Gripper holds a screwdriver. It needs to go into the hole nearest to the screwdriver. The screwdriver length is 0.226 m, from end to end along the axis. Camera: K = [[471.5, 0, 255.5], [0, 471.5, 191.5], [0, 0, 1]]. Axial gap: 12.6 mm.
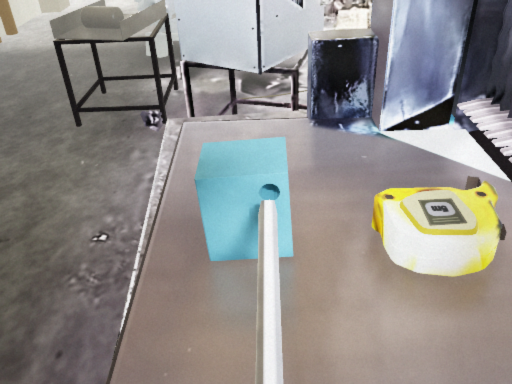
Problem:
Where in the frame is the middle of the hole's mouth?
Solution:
[269, 192]
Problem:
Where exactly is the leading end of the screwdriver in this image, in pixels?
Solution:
[267, 200]
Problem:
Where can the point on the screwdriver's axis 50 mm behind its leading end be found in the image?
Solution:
[266, 274]
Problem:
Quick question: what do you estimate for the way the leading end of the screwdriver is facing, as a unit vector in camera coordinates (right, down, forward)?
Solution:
[0.03, -0.52, 0.86]
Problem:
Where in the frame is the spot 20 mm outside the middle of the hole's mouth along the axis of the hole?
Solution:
[269, 217]
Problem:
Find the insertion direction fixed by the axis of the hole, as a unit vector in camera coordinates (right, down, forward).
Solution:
[0.02, -0.54, 0.84]
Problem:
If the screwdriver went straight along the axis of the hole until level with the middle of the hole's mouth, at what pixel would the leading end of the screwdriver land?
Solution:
[267, 185]
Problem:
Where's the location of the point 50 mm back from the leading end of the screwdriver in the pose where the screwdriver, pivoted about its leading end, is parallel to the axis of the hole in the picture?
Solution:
[268, 278]
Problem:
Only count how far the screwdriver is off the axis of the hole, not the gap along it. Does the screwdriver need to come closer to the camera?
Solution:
No.
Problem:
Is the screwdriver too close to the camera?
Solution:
Yes.
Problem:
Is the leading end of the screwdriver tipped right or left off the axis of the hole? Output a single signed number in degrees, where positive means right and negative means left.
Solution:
1
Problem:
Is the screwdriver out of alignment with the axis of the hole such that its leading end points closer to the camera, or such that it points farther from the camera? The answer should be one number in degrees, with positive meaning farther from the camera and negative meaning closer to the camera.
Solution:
2
